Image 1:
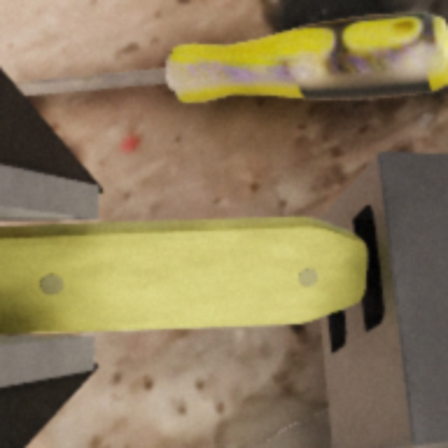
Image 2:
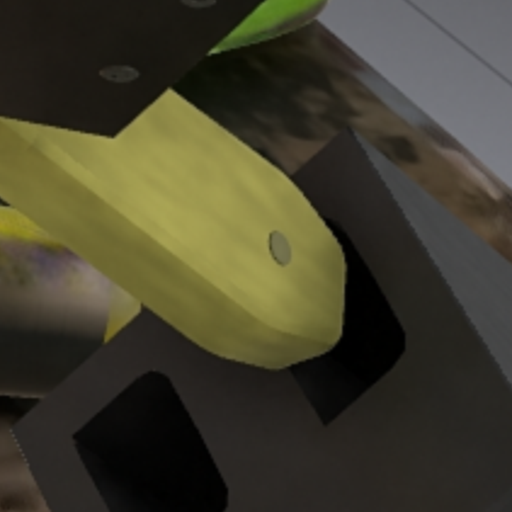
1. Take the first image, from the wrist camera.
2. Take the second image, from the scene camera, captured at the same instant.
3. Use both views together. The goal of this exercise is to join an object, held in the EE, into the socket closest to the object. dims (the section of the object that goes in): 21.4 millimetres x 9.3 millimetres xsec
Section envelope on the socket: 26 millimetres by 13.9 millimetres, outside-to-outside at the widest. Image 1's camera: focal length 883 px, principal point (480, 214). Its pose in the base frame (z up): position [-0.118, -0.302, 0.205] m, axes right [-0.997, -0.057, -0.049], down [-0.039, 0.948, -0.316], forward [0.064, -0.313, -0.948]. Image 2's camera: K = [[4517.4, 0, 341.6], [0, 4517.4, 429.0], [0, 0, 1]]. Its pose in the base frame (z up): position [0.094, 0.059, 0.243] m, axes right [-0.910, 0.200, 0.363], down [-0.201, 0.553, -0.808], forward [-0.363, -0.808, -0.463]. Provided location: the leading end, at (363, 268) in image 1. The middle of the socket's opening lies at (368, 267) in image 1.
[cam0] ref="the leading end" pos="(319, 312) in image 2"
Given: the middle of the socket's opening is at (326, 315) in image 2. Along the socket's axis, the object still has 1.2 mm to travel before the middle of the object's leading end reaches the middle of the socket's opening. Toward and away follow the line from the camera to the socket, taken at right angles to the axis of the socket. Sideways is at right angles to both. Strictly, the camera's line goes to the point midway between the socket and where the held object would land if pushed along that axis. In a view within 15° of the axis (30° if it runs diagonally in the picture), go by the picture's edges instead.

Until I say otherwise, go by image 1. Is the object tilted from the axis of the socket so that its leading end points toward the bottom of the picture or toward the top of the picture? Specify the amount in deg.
Down, 1°
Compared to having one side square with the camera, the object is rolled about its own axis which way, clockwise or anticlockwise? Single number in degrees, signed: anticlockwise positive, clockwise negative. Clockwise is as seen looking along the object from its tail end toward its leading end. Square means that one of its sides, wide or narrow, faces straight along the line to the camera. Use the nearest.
-15
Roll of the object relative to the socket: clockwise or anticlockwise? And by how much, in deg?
Clockwise, 29°
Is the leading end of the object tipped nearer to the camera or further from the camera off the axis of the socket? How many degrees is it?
Nearer, 2°
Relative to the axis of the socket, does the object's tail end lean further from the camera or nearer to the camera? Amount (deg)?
Further, 2°
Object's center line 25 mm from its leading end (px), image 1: (244, 271)
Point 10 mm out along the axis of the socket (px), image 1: (323, 268)
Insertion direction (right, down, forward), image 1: [0.89, -0.01, 0.45]
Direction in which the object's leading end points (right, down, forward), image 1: [0.91, 0.00, 0.42]
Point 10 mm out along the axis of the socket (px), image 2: (273, 272)
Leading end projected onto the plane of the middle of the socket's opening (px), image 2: (325, 317)
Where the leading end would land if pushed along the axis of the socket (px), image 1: (368, 267)
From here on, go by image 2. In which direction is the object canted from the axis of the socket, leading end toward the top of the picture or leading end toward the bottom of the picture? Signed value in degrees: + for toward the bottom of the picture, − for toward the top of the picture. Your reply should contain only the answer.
-1
